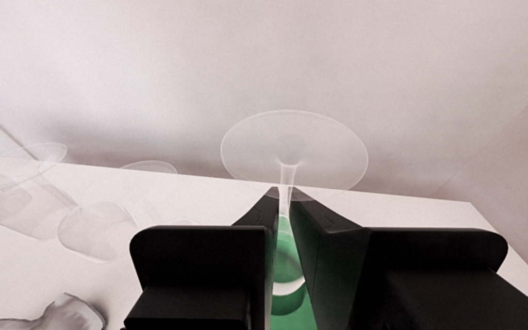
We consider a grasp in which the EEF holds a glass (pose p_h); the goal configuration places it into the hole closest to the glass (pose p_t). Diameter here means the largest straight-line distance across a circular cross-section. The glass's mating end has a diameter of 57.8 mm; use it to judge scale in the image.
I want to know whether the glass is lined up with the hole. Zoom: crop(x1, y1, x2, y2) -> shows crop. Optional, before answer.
crop(130, 30, 430, 330)
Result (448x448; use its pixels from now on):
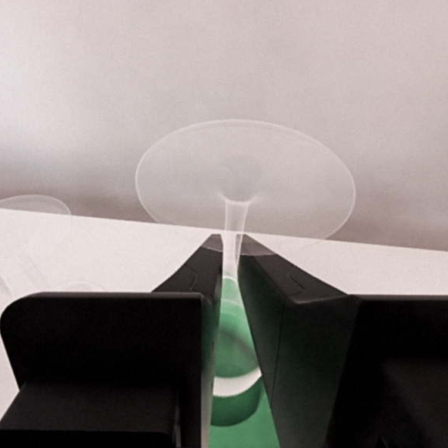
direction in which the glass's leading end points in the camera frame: [0.01, 0.73, 0.68]
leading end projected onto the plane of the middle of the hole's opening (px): [220, 344]
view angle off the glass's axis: 18.5°

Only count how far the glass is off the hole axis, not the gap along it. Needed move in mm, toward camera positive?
9.6 mm

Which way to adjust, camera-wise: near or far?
Near.

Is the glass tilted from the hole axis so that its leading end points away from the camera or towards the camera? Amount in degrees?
1.0° away

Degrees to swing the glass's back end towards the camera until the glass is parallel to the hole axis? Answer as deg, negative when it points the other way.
-1.0
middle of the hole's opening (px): [219, 361]
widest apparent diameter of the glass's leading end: 98 px
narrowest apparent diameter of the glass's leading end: 88 px
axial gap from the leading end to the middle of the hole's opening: 1.9 mm
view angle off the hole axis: 16.5°
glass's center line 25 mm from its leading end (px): [222, 327]
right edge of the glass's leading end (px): [265, 352]
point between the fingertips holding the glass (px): [226, 245]
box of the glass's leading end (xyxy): [176, 300, 265, 397]
